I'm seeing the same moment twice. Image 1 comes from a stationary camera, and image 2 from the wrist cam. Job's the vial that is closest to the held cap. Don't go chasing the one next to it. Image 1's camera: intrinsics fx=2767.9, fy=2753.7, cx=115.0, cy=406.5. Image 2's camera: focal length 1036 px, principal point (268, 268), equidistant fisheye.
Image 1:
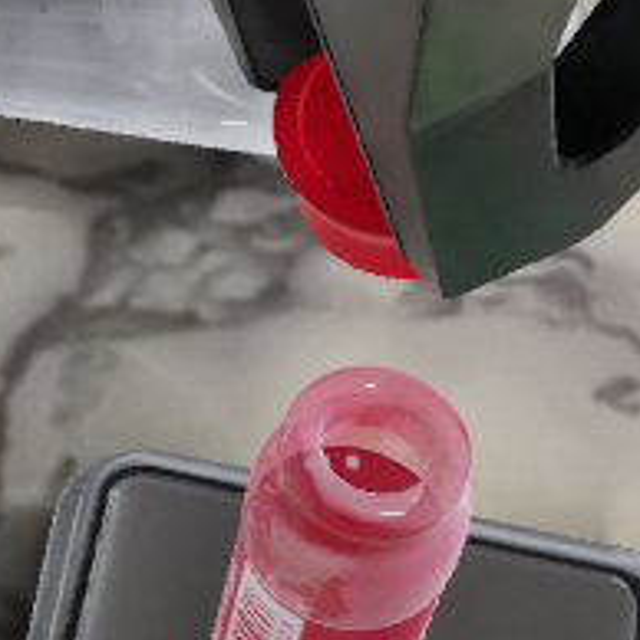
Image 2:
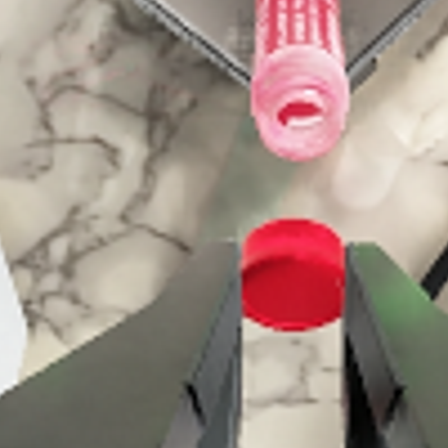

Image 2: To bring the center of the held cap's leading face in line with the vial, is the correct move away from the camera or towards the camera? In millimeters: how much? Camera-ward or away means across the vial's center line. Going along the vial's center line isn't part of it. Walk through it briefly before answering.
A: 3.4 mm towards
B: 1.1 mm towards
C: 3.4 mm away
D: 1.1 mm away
Image 2: leading end at (293, 251), vial at (300, 124)
Image 1: leading end at (410, 181), vial at (378, 441)
Let g be the gap along the axis, d the offset away from image 2's camera, and s the offset to the right in image 2
s ≈ -1.7 mm
In image 2 it looks 19.6 mm out along the axis: 0.47 g + 0.88 d + 0.01 s = 19.6
In image 1 it looks 18.1 mm out along the axis: 0.55 g - 0.64 d - 0.53 s = 18.1
Solving: g = 35.3 mm, d = 3.4 mm
=> A
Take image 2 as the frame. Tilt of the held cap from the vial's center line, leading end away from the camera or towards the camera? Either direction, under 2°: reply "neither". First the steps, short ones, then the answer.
Leading end at (293, 251)
10 mm back along its center line: (293, 302)
If it were straight, that would be at (293, 291)
The difference has a component of 12.7 px away from the camera
At about 5.36 px/mm, that's 12.7 / 5.36 = 2.4 mm
Its rear end leans asin(2.4 / 10) = 14° that way, so its leading end points towards the camera
=> Towards
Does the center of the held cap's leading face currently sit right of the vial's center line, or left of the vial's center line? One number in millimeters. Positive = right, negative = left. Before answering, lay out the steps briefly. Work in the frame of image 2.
Leading end at (293, 251), vial at (300, 124)
Gap along the axis ≈ 35.3 mm
Pushed straight on, it lands at (291, 141)
Its miss has a component of 9.1 px left
Scale that way ≈ 5.48 px/mm
Offset = 9.1 / 5.48 = 1.7 mm
=> -1.7
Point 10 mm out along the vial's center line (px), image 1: (400, 374)
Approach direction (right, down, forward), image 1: [-0.09, 0.53, 0.84]
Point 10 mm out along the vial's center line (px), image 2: (301, 152)
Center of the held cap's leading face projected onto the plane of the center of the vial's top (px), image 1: (332, 443)
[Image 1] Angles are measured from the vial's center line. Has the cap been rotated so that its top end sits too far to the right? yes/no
no
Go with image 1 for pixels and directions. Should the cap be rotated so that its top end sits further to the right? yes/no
yes
